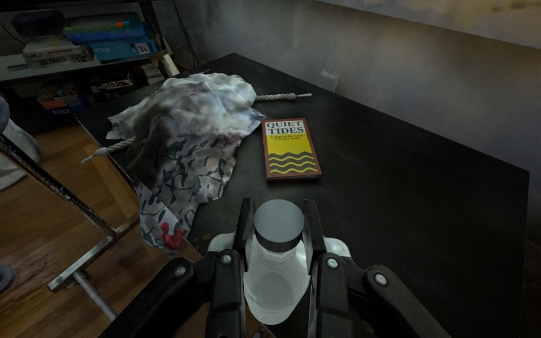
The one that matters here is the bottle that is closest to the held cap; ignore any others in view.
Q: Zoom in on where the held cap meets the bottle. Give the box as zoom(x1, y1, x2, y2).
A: zoom(230, 170, 330, 270)
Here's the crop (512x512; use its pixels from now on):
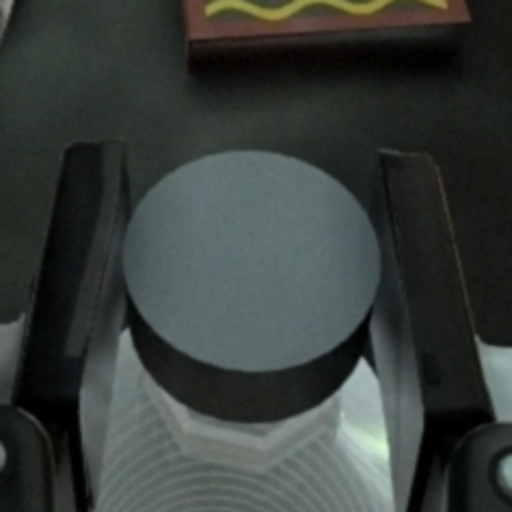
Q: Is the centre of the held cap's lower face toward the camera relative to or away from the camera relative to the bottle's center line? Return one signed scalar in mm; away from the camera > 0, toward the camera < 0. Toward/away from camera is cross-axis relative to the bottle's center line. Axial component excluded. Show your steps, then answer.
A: Lower end at (248, 307), bottle at (244, 347)
Gap along the axis ≈ 3.3 mm
Pushed straight on, it lands at (246, 318)
Its miss has a component of 29.0 px away from the camera
Scale that way ≈ 7.73 px/mm
Offset = 29.0 / 7.73 = 3.8 mm
Final answer: +3.8
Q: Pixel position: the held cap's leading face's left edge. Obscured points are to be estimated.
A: (129, 293)
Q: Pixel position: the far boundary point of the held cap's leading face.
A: (259, 208)
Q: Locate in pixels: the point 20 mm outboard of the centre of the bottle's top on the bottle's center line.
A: (253, 272)
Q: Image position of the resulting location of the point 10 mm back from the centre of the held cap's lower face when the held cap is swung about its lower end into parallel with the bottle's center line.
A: (252, 269)
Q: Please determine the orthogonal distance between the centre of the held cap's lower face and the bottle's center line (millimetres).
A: 3.8
